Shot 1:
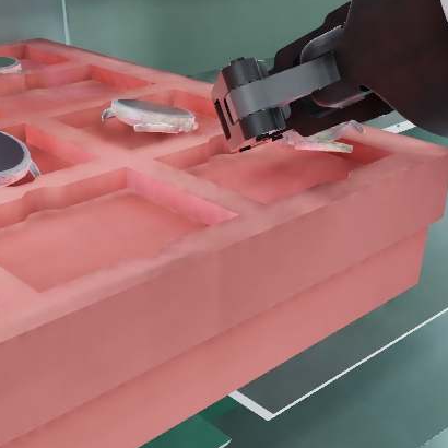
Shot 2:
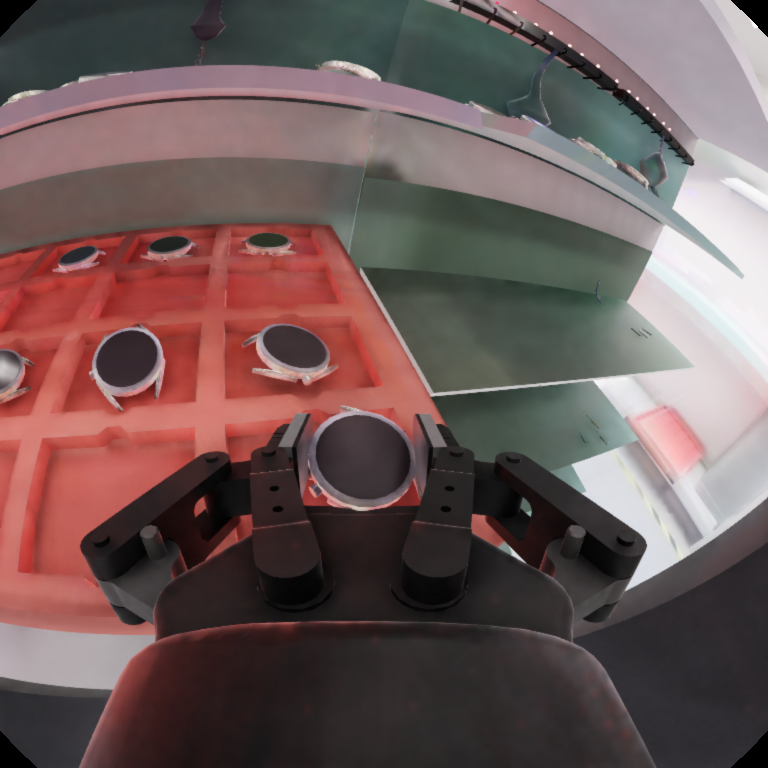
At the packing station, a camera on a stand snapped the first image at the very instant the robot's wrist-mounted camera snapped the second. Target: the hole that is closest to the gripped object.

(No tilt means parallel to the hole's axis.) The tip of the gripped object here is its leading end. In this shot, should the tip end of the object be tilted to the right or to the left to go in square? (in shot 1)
It should be tilted to the right.

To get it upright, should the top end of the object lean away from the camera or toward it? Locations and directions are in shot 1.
away

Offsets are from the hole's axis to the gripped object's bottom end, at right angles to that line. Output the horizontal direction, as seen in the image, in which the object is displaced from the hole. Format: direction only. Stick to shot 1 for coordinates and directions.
right

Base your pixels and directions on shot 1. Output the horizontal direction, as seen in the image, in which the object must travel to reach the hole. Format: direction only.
left

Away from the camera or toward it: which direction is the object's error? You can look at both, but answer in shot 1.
Away from the camera.

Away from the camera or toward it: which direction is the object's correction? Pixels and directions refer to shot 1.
Toward the camera.
